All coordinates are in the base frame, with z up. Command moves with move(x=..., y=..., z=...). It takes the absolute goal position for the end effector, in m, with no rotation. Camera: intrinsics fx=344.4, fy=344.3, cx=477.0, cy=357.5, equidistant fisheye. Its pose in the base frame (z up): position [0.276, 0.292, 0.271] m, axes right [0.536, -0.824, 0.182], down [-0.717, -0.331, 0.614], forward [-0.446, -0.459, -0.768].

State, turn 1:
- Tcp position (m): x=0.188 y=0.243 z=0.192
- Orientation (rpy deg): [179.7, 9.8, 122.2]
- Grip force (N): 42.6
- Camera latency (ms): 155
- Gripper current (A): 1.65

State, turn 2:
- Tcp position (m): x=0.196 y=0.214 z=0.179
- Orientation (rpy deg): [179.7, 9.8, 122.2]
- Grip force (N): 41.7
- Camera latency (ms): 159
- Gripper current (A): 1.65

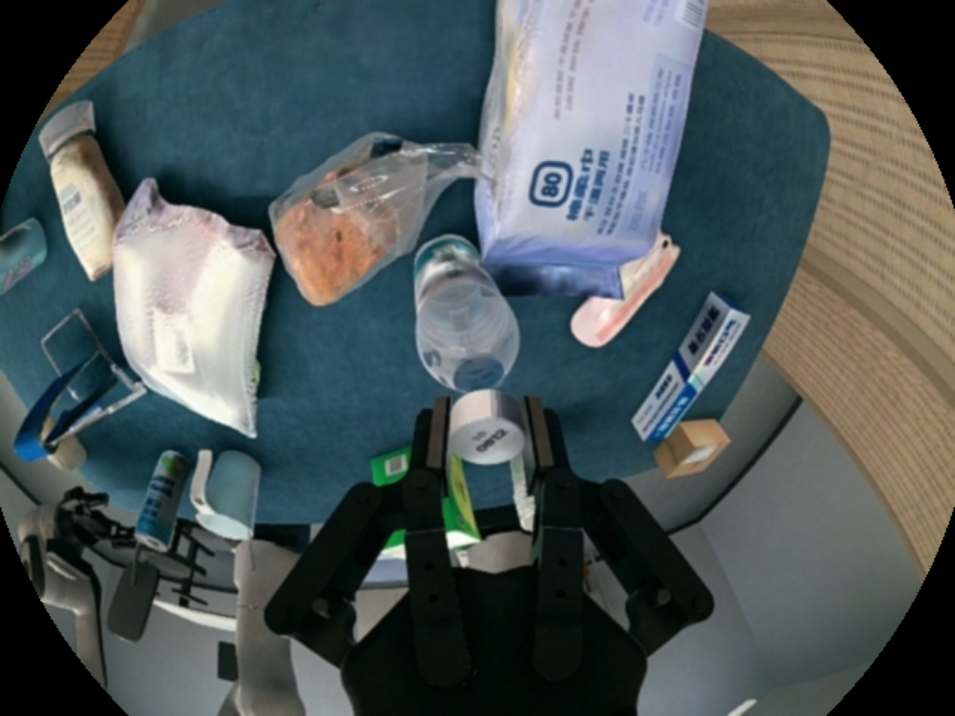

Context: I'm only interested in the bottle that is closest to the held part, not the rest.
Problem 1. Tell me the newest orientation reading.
[179.7, 9.8, 122.2]

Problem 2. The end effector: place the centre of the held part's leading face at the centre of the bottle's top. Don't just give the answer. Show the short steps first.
Now at x=0.196 y=0.214 z=0.179
Move by x=-0.002 y=-0.003 z=-0.014
x: 0.196 - 0.002 = 0.194
y: 0.214 - 0.003 = 0.211
z: 0.179 - 0.014 = 0.165
So: move(x=0.194, y=0.211, z=0.165)

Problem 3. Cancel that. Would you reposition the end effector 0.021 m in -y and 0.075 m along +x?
move(x=0.271, y=0.193, z=0.179)
